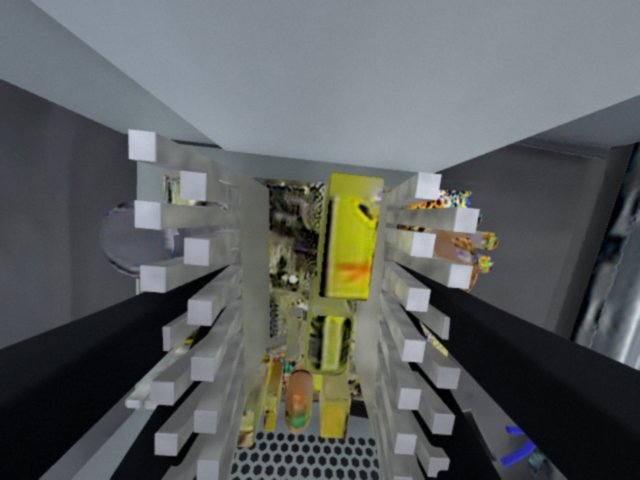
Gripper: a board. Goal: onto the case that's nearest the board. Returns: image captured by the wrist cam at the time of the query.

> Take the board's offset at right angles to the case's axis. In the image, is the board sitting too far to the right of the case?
Yes

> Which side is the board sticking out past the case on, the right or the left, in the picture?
right

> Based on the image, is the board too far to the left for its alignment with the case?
No

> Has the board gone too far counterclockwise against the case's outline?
Yes

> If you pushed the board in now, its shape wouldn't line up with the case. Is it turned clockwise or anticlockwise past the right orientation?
It's turned anticlockwise past it.

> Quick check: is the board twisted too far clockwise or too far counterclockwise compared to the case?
counterclockwise

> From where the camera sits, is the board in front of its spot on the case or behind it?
in front
